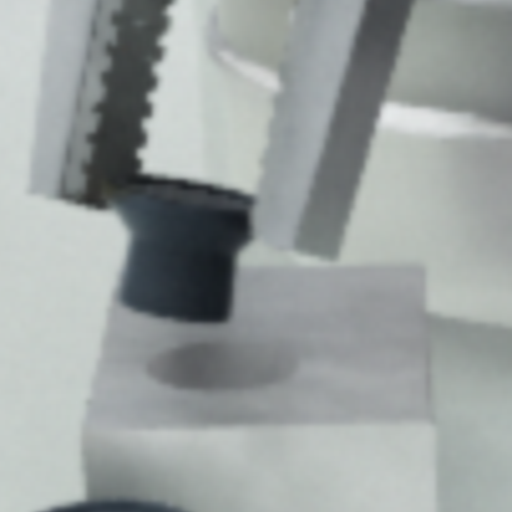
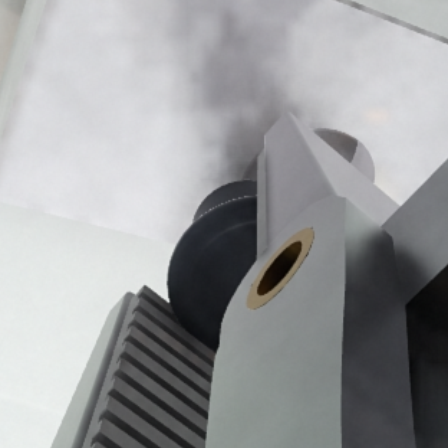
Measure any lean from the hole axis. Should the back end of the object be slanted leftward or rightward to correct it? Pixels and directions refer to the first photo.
It should be slanted leftward.
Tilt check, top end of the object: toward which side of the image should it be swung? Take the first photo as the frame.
Left
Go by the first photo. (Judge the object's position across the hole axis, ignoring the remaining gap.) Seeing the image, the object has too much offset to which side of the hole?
The left
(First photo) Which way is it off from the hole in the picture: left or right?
Left
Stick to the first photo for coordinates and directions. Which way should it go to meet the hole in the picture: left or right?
Right
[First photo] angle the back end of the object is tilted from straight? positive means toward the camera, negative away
-8°
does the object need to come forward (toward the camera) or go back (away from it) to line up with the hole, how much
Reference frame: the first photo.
forward, 9.1 mm
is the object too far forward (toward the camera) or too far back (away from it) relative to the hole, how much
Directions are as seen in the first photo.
too far back, 9.1 mm
